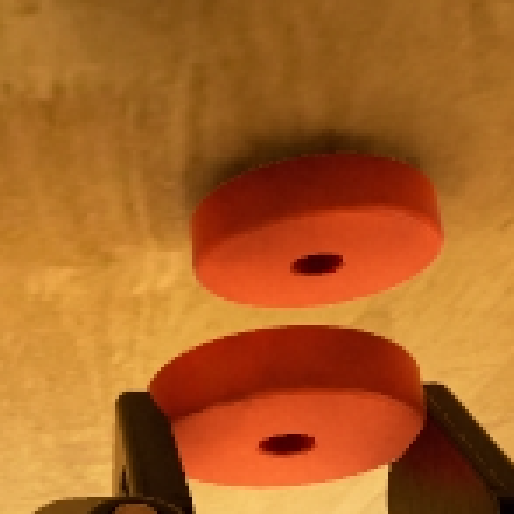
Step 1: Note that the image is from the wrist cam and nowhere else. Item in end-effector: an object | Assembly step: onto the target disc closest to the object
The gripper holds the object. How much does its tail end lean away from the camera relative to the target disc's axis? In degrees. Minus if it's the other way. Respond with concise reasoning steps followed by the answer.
If it were straight, the object would be seen about 72° from end-on
It's seen about 66° from end-on
Its tail end leans 72 - 66 = 6° closer to the camera, so its leading end points farther from the camera
Final answer: -6
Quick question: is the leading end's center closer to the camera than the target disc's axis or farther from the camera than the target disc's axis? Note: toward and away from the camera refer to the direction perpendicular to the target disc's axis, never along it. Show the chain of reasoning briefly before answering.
Leading end at (279, 381), target disc at (317, 265)
Gap along the axis ≈ 20.9 mm
Pushed straight on, it lands at (263, 247)
Its miss has a component of 25.0 px closer to the camera
Scale that way ≈ 2.64 px/mm
Offset = 25.0 / 2.64 = 9.5 mm
Final answer: Closer
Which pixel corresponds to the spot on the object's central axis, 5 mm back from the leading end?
(283, 414)
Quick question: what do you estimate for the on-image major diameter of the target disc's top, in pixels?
251 px
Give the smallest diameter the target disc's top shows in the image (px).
95 px
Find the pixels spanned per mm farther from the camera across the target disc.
2.5
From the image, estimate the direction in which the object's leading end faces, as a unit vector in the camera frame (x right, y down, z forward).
[-0.01, -0.89, 0.46]
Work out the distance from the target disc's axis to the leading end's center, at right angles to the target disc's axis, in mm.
12.1 mm
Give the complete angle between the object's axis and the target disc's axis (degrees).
6°
